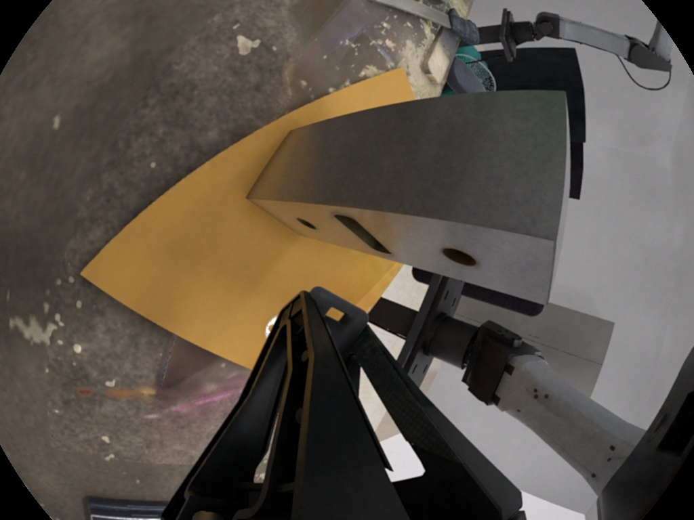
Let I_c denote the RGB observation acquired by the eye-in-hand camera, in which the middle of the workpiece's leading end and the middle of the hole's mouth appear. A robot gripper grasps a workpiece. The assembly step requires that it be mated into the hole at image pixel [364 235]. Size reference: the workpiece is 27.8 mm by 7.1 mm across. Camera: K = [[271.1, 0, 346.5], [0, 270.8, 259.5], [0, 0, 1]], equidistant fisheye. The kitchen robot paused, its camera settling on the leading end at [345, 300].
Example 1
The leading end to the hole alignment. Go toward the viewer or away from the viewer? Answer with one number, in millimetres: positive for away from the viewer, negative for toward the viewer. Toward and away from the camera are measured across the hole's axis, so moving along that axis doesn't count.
18
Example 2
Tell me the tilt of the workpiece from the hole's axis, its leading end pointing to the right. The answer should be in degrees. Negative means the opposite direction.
10.1
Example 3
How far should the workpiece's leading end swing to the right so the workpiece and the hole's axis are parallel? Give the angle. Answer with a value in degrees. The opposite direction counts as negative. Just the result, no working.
-10.1
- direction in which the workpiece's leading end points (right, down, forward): [0.59, -0.80, -0.09]
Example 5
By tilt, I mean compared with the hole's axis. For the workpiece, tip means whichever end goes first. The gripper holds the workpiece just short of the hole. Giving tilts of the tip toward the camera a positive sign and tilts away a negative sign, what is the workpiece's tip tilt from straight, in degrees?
+13.8°
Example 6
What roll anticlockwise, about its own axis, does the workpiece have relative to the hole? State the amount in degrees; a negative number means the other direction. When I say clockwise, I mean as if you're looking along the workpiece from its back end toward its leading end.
14.1
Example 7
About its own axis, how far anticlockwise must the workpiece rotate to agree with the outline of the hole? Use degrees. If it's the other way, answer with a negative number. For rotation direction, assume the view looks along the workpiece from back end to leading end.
-14.1
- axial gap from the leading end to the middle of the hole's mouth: 28 mm
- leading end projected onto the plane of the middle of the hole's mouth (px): [380, 229]
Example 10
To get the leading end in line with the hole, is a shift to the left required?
yes
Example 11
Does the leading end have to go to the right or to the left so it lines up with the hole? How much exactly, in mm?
left, 4 mm
